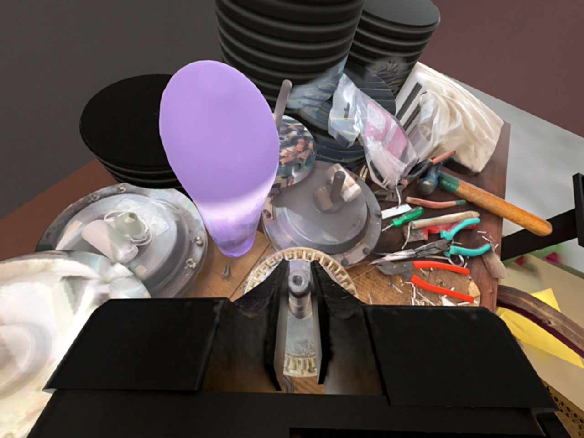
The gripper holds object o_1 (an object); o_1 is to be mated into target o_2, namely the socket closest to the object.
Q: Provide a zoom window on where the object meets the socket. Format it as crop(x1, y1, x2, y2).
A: crop(240, 270, 340, 370)
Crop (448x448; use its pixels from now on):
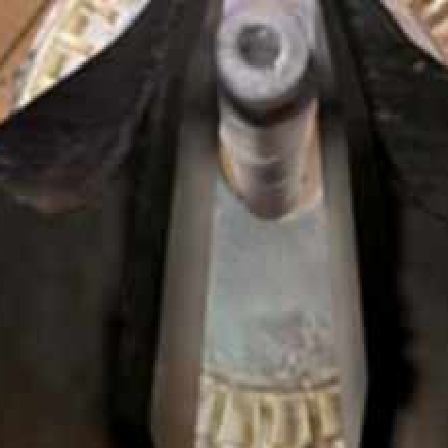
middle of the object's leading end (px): (269, 187)
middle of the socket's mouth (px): (279, 151)
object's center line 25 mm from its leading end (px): (268, 168)
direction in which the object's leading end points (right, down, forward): [0.04, 0.51, 0.86]
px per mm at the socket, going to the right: 4.2
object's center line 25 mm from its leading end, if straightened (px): (290, 175)
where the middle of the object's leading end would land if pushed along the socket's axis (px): (266, 189)
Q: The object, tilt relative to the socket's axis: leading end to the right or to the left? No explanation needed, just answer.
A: right
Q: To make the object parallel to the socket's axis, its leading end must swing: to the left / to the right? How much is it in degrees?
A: 10.3° left
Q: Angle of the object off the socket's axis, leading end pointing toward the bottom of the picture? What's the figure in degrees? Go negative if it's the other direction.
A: 2.9
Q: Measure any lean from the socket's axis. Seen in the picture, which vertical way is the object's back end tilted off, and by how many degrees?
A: Up, 2.9°
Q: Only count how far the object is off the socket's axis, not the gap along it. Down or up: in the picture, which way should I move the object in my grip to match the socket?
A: up
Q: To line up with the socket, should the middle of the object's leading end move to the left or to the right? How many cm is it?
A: 0.32 cm right
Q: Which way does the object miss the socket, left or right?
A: left
